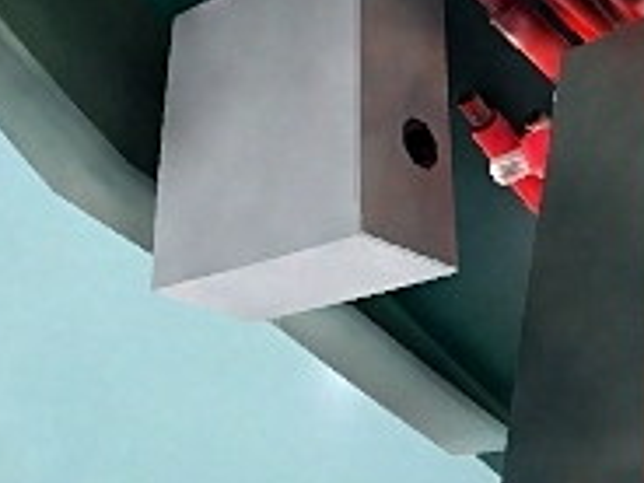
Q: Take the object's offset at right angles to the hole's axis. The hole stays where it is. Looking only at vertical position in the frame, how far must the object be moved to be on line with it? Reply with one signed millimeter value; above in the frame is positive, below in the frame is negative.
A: +6.1 mm

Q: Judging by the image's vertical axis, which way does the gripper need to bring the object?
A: Up

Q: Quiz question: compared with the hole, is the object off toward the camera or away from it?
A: Toward it
